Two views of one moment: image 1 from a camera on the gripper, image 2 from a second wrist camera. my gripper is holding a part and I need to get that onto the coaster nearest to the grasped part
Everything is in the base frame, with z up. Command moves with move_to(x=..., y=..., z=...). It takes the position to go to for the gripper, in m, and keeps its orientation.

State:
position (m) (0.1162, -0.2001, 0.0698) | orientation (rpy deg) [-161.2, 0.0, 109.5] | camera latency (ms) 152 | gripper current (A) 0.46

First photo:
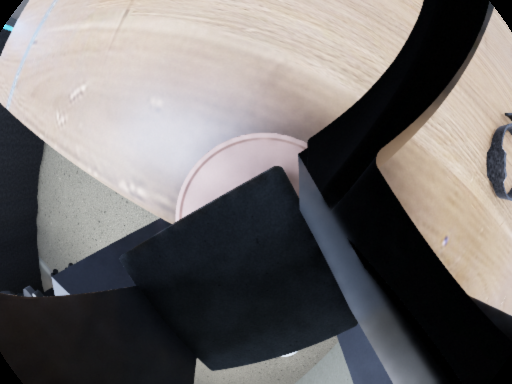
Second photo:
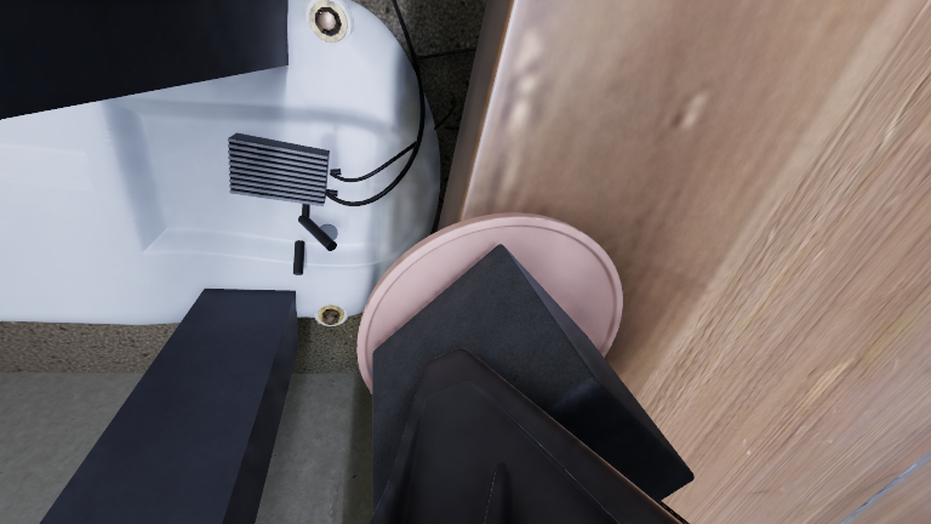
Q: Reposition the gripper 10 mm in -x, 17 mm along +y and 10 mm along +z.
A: move_to(x=0.1062, y=-0.1831, z=0.0798)
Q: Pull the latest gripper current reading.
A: 0.46 A
